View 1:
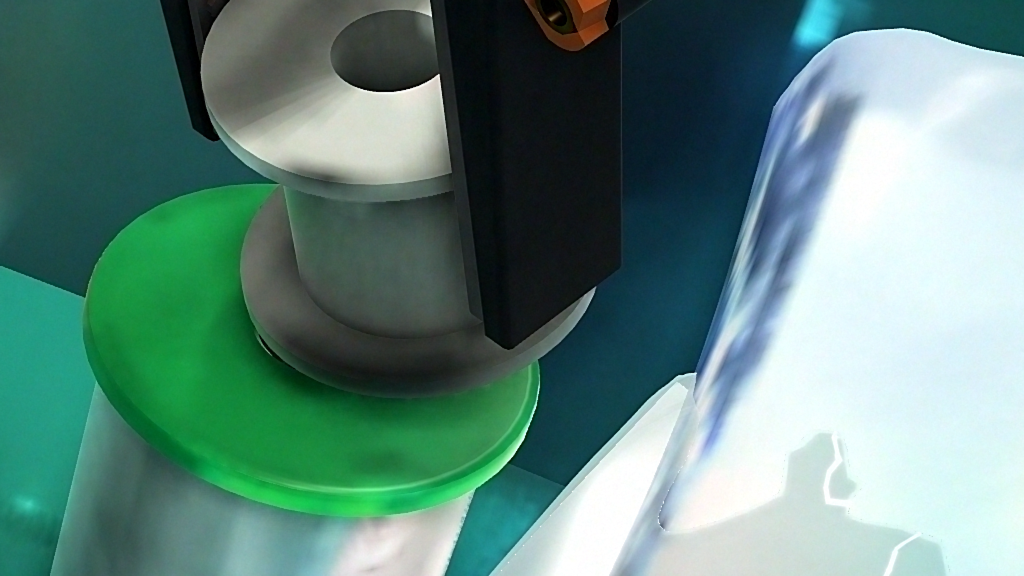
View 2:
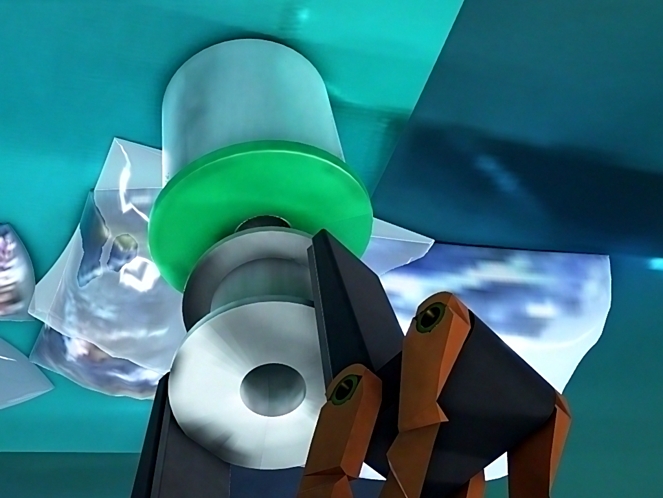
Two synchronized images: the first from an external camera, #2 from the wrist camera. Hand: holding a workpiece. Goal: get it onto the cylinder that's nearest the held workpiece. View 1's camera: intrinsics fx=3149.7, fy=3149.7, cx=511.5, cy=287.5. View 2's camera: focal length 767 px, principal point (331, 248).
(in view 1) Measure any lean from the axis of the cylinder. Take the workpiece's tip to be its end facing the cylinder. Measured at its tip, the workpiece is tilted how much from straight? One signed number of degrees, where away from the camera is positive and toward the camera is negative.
+9°

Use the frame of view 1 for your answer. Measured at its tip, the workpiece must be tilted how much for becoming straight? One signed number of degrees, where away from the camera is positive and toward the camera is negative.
-9°

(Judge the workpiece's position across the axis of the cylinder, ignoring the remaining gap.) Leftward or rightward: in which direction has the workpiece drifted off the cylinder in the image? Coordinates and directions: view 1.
Rightward

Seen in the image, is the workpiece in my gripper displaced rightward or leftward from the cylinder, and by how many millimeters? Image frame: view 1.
Rightward, 11 mm

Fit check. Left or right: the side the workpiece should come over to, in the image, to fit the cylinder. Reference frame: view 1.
Left

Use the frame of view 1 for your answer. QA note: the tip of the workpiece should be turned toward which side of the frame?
Left

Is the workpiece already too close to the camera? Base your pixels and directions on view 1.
No

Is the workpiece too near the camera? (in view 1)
No
